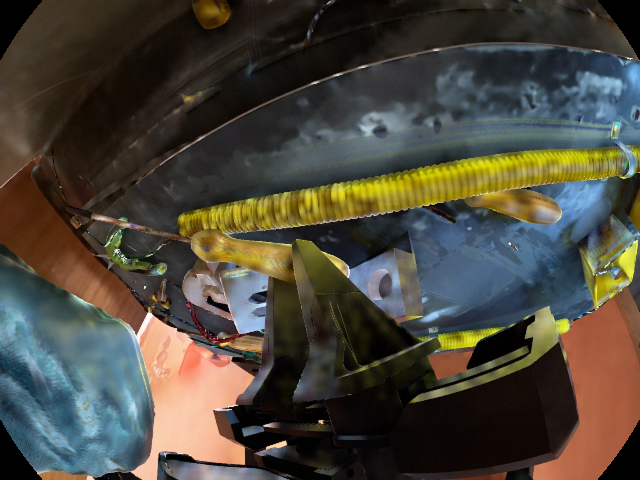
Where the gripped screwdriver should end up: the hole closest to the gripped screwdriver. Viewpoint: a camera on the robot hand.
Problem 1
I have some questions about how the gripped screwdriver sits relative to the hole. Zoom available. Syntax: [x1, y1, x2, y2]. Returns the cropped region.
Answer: [230, 180, 460, 410]
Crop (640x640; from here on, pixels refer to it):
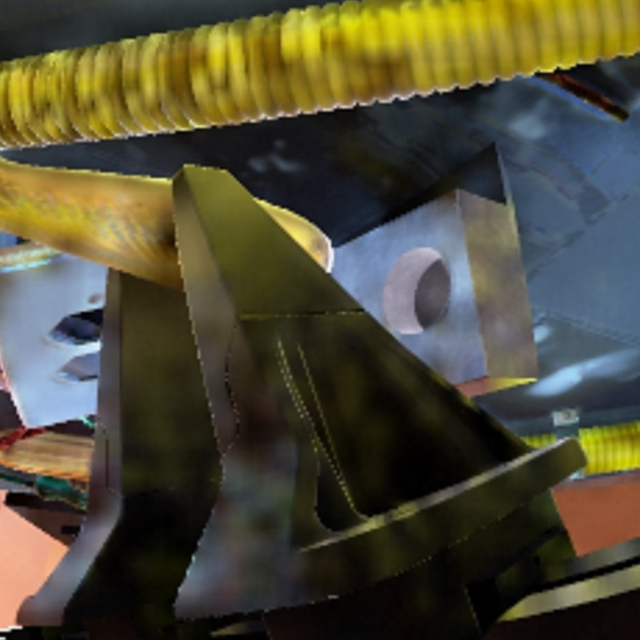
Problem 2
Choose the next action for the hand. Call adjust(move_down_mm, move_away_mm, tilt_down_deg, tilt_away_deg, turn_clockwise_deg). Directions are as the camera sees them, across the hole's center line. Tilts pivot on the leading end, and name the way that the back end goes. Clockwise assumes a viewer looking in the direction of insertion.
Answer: adjust(2.2, 2.8, -1, 0, 0)
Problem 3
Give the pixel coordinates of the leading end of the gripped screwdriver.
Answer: [317, 262]
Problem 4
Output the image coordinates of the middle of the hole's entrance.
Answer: [415, 290]
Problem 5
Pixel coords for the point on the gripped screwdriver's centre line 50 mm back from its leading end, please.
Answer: [101, 219]
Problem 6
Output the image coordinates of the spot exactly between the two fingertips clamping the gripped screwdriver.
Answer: [165, 209]
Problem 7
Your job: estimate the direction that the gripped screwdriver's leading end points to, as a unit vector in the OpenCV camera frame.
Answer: [0.81, 0.22, 0.55]
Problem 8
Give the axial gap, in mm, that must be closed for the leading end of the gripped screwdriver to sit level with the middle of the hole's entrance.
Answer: 35.4 mm
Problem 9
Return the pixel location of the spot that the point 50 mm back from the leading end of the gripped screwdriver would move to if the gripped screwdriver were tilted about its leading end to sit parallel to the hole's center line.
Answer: [101, 216]
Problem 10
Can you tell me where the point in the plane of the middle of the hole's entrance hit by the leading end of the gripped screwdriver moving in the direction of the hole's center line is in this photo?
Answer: [425, 283]
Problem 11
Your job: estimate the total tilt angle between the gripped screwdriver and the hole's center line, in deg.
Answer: 1°
